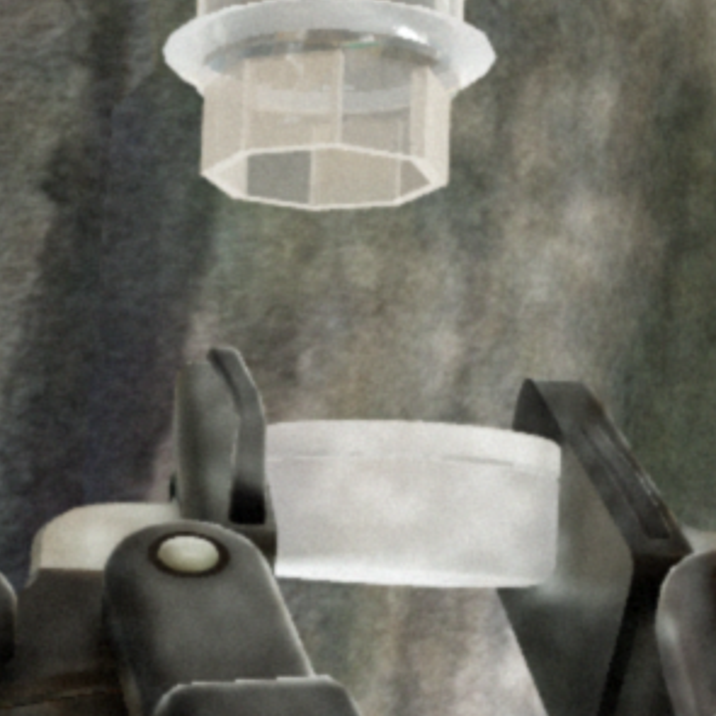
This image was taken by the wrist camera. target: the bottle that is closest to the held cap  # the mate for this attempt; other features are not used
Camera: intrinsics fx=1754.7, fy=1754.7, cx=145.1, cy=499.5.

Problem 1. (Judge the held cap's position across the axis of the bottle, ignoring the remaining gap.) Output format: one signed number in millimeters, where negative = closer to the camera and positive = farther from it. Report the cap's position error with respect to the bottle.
-5.7
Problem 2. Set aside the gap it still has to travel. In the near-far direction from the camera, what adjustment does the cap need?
Move it farther from the camera.
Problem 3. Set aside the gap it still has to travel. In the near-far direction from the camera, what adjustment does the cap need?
Move it farther from the camera.
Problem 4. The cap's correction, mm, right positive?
-7.5 mm
